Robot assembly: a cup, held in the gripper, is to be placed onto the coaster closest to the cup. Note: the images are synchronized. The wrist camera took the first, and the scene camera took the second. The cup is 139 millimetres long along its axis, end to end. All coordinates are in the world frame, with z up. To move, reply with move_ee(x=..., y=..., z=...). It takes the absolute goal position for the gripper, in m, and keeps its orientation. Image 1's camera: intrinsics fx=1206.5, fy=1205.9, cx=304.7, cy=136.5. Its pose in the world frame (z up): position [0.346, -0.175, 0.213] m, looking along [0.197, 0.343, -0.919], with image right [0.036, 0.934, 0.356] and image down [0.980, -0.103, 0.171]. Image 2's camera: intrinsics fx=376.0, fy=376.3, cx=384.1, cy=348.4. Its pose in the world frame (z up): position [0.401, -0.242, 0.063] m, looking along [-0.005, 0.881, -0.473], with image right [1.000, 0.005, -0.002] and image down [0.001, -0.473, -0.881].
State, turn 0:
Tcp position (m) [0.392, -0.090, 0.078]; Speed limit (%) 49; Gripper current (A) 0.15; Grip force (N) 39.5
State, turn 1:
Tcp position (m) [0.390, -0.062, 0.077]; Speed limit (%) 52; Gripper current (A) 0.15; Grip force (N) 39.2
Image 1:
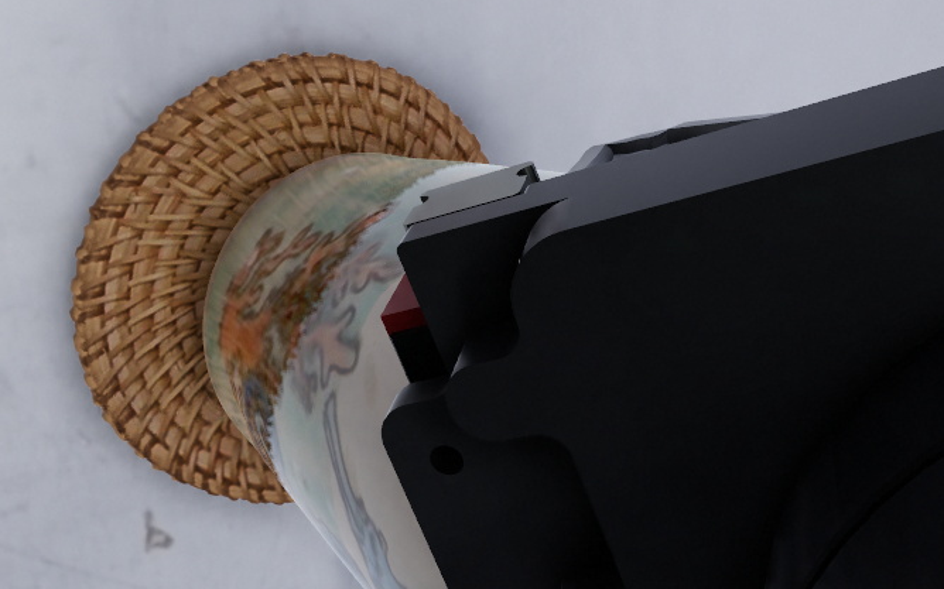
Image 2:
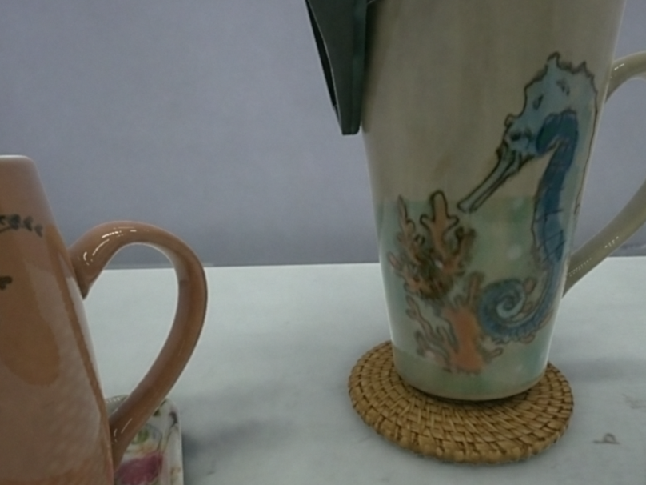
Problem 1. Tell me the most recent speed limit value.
52%
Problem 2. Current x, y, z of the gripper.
[0.390, -0.062, 0.077]
